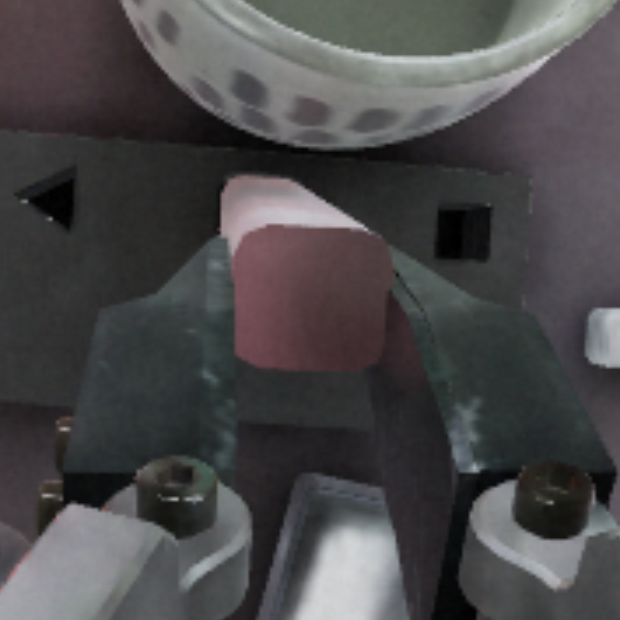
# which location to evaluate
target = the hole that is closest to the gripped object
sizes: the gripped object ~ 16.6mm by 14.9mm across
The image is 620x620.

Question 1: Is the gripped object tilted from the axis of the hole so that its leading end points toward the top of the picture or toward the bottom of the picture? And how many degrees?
7° up

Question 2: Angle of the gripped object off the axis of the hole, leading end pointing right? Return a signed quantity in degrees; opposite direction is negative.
2

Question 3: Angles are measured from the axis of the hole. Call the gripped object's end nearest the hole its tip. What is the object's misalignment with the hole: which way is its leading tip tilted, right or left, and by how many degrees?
Right, 2 degrees

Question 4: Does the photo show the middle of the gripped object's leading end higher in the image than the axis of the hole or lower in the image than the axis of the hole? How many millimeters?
0.0 mm

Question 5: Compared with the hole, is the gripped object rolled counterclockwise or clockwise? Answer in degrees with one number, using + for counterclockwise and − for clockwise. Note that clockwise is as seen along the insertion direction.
2

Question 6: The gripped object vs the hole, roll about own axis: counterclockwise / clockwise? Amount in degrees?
2° counterclockwise
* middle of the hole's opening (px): x=261, y=214
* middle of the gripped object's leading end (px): x=261, y=213
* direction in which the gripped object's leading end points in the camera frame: [0.03, -0.11, 0.99]
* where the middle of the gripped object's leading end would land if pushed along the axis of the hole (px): x=260, y=213
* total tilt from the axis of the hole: 7°
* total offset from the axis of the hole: 0.2 mm
